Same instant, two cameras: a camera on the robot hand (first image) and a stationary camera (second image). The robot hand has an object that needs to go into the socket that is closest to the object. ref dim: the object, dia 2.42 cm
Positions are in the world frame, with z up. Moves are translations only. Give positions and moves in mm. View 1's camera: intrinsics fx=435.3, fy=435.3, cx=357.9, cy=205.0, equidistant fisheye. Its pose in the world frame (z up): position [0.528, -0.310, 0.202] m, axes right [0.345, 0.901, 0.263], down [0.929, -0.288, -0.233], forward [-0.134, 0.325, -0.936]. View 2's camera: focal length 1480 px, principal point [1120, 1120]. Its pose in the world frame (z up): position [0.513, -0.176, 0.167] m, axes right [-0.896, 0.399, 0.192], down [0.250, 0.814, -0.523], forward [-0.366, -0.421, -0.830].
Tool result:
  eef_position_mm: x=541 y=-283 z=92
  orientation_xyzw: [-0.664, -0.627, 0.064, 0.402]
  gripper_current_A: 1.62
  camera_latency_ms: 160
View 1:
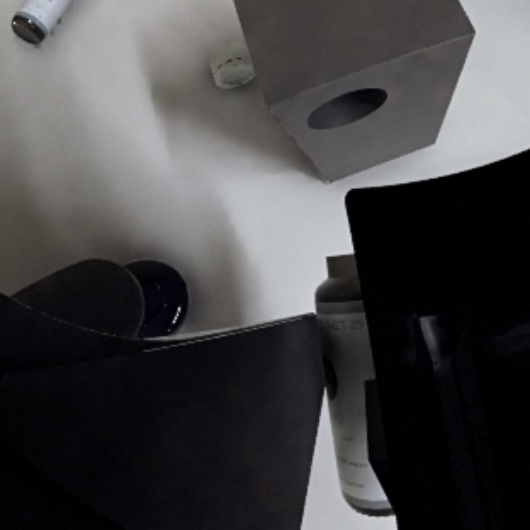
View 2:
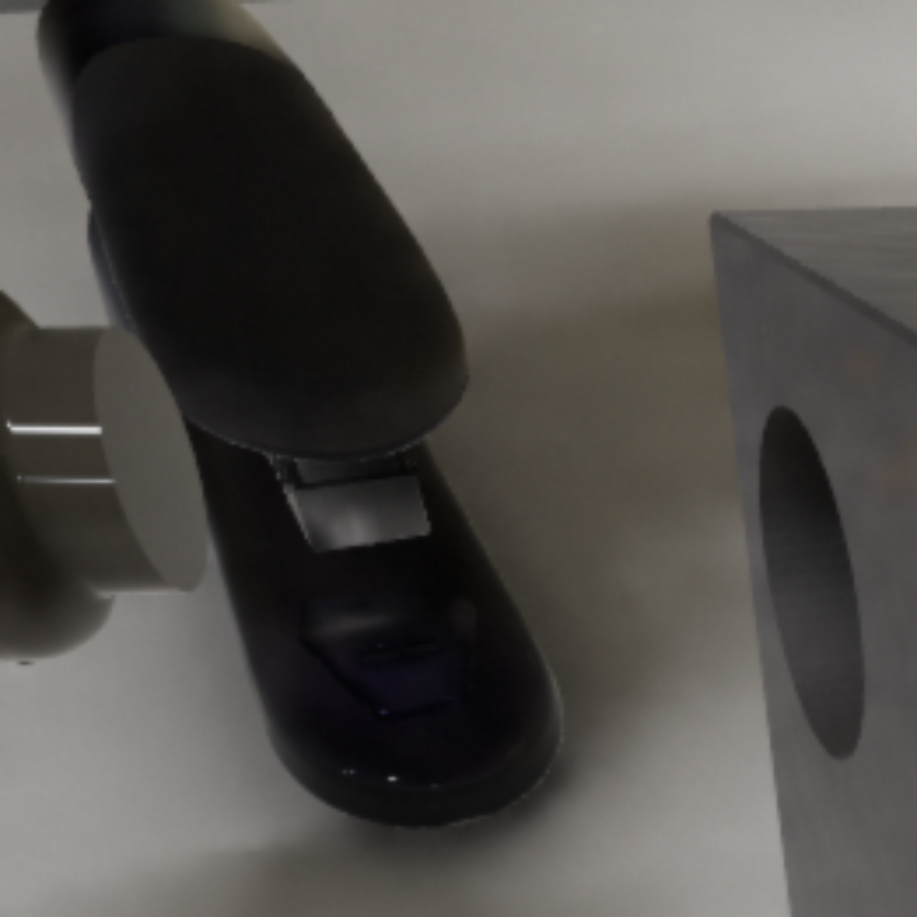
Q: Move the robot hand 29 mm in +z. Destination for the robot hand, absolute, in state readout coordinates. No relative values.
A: x=541 y=-283 z=121
